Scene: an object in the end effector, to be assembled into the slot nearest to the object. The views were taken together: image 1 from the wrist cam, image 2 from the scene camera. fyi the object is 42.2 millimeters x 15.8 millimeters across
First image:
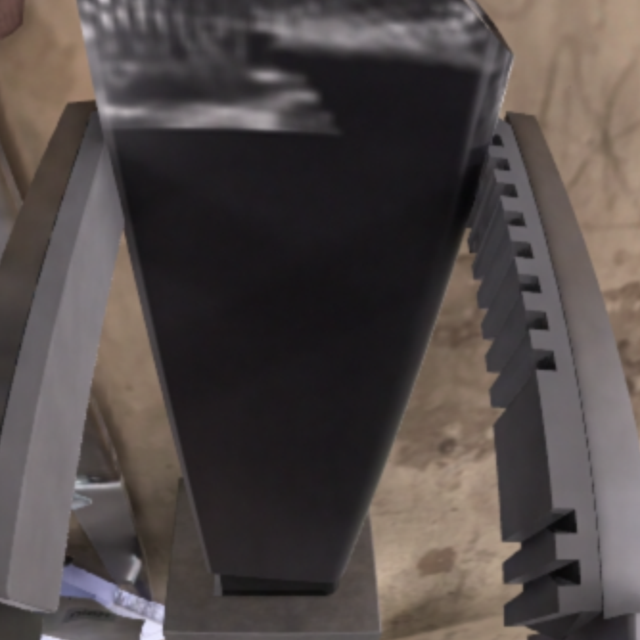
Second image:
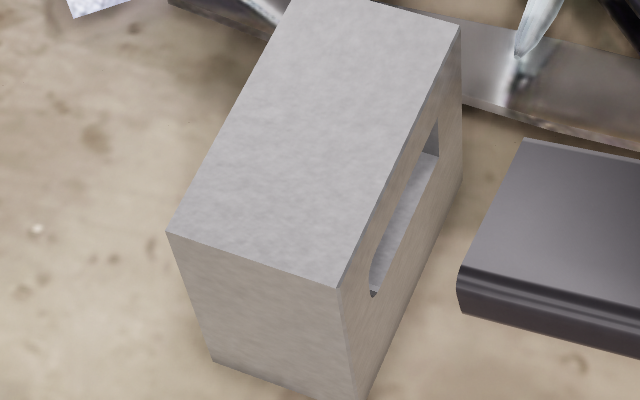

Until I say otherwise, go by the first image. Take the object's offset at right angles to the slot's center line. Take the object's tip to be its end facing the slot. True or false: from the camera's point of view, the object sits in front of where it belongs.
True
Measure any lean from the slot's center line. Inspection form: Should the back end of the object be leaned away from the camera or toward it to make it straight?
The back end should be leaned 11° away from the camera.
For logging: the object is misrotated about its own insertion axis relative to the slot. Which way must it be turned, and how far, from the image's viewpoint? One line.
counterclockwise 4 degrees
